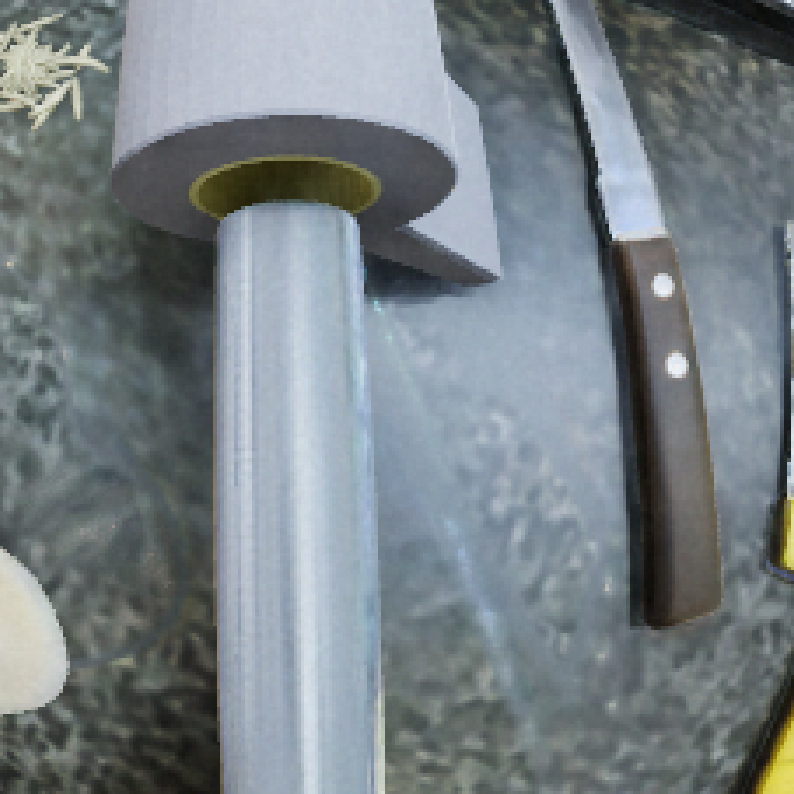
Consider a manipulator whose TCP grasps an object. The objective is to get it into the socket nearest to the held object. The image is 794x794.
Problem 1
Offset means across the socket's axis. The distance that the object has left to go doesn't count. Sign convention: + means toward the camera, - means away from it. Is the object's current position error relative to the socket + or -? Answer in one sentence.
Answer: The error is -.

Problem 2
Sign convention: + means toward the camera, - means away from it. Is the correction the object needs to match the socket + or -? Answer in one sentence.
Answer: The correction is +.

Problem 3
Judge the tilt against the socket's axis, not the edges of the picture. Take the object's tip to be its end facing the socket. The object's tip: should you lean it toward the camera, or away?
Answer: toward

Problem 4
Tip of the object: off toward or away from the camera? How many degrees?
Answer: Away, 5°
